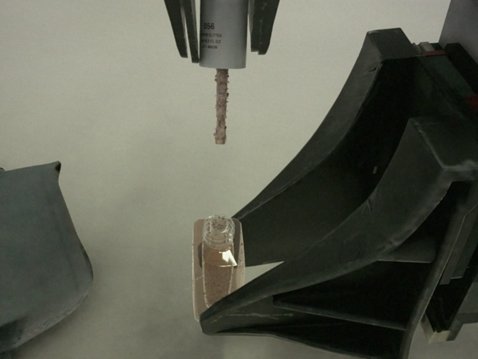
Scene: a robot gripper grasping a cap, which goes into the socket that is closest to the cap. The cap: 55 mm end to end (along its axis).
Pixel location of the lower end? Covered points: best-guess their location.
x=219, y=145
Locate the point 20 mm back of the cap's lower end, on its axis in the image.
x=221, y=83
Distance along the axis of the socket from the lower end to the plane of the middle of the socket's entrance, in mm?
35.2 mm
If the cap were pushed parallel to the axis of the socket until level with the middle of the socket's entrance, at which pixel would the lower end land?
x=218, y=219
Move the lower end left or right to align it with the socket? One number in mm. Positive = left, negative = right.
-0.1
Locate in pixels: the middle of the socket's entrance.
x=219, y=222
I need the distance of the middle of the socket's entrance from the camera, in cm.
18.8 cm
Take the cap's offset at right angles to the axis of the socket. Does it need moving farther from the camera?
No.
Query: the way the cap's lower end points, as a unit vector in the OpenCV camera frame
[-0.04, 0.96, 0.29]
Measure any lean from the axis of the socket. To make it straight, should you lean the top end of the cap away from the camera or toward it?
toward
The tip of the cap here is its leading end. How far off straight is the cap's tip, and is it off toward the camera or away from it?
25°, toward the camera
